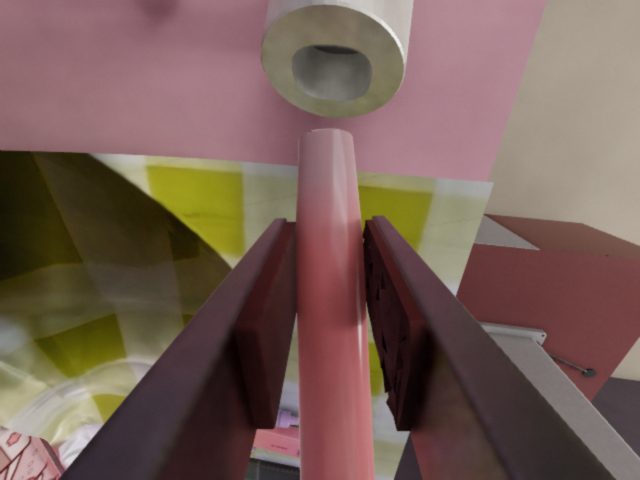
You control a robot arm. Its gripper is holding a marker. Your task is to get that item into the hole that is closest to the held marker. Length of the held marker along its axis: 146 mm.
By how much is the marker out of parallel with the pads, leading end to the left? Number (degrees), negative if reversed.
1
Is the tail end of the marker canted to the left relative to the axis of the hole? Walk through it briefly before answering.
Leading end at (325, 137)
50 mm back along its center line: (331, 308)
If it were straight, that would be at (300, 306)
The difference has a component of 30.6 px to the right
At about 3.58 px/mm, that's 30.6 / 3.58 = 8.5 mm
Its tail end leans asin(8.5 / 50) = 10° that way, so its leading end points to the left
Answer: No
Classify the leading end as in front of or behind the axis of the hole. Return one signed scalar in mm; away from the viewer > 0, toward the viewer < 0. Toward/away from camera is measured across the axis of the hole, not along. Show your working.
Leading end at (325, 137), hole at (331, 76)
Gap along the axis ≈ 15.1 mm
Pushed straight in, it lands at (332, 91)
Its miss has a component of 14.3 px away from the viewer
Scale that way ≈ 2.45 px/mm
Offset = 14.3 / 2.45 = 5.8 mm
Answer: 5.8
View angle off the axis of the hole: 51°
